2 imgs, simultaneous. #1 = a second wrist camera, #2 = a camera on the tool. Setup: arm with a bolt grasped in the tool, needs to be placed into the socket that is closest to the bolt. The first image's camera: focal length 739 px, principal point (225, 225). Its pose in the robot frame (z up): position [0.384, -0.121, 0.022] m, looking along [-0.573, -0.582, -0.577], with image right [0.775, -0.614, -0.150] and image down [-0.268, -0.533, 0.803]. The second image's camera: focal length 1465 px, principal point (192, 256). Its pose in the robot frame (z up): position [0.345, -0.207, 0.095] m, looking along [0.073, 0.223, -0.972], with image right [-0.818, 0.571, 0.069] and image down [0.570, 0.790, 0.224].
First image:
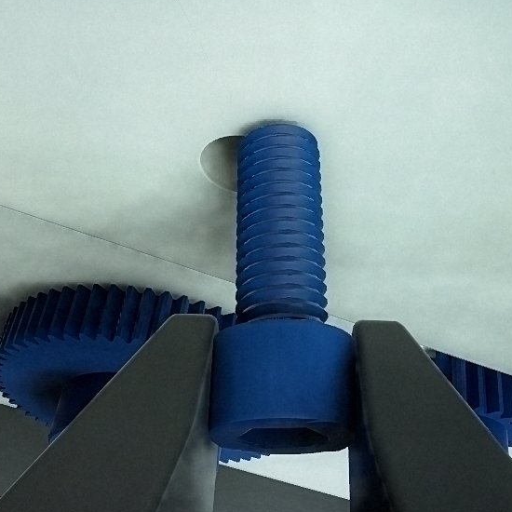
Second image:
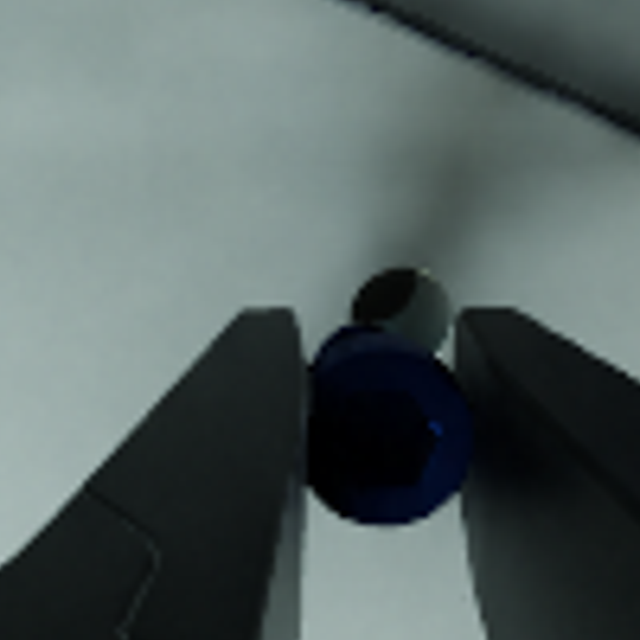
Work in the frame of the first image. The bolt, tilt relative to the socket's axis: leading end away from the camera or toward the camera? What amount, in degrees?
toward, 7 degrees

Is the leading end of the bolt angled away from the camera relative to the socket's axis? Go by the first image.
no

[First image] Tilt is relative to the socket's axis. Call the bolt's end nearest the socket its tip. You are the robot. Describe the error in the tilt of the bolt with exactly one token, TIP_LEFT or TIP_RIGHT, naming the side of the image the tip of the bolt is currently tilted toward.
TIP_LEFT

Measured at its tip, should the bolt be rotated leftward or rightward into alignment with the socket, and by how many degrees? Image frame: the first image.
Rightward, 8°

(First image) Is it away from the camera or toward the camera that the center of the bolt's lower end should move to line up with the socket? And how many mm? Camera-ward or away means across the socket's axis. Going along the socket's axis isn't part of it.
away, 4.7 mm

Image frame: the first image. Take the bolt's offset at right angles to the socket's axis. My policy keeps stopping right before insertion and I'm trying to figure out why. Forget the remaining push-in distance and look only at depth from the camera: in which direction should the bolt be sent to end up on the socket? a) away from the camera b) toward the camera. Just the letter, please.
a
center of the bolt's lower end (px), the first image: (278, 148)
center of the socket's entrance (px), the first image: (243, 166)
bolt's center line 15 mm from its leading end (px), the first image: (280, 287)
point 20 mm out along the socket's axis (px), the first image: (212, 335)
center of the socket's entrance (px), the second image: (401, 317)
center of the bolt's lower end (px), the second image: (359, 368)
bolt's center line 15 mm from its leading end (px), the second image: (371, 401)
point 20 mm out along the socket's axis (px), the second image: (457, 388)
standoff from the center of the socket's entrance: 1.0 mm
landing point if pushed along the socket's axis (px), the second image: (357, 365)
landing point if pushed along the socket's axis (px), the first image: (279, 141)
